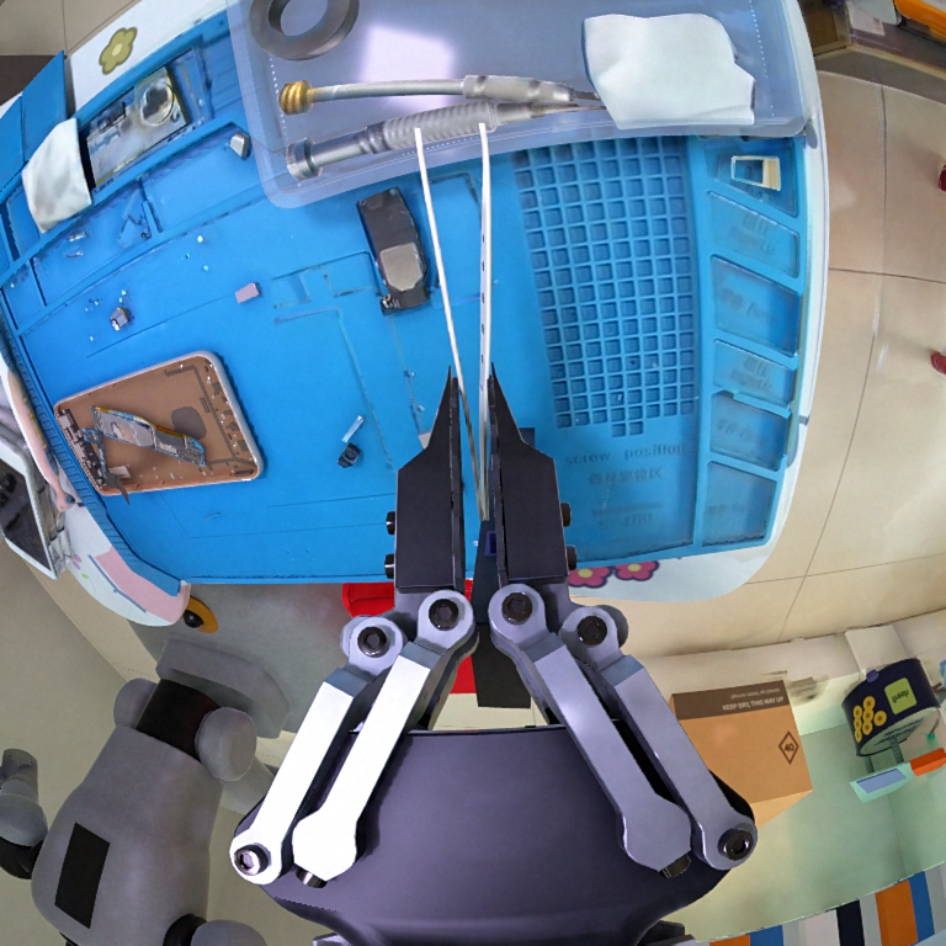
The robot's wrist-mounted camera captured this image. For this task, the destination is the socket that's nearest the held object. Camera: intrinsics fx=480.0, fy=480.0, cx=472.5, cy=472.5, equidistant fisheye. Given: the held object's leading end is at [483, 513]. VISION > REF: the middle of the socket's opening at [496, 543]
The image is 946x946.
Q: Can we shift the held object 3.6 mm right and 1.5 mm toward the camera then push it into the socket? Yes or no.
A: No. Roll the held object 12° clockwise, as seen from its tail end. Then make that move, and push it straight in.
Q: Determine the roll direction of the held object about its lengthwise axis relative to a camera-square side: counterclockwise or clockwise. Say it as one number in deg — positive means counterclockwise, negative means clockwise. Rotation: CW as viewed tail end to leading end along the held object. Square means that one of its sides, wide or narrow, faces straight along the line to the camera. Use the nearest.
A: 4
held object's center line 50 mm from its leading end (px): [471, 360]
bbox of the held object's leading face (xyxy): [477, 505, 489, 521]
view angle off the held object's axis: 51°
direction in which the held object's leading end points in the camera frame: [0.07, 0.83, 0.56]
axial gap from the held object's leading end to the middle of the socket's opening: 11.7 mm
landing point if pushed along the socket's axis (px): [485, 540]
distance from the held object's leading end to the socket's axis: 3.9 mm
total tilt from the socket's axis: 1°
